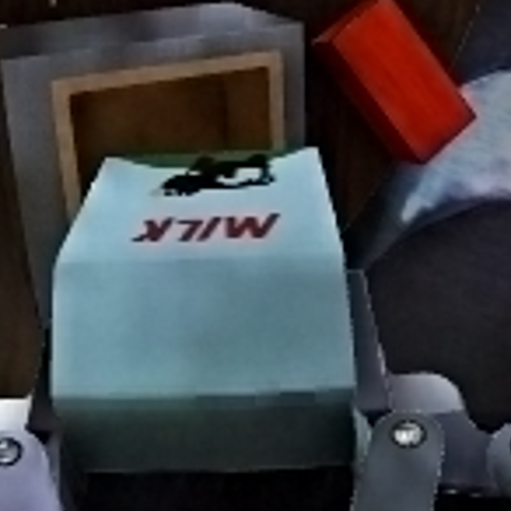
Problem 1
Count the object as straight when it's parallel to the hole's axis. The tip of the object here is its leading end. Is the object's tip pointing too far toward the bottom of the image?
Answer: No
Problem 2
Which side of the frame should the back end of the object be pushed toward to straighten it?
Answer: Right
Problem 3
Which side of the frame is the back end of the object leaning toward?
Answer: Left
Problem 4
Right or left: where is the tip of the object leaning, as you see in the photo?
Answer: right
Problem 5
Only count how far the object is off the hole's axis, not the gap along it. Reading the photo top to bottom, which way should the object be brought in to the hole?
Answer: Toward the top
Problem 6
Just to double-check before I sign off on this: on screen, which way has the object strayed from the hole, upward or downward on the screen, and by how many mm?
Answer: Downward, 8.5 mm
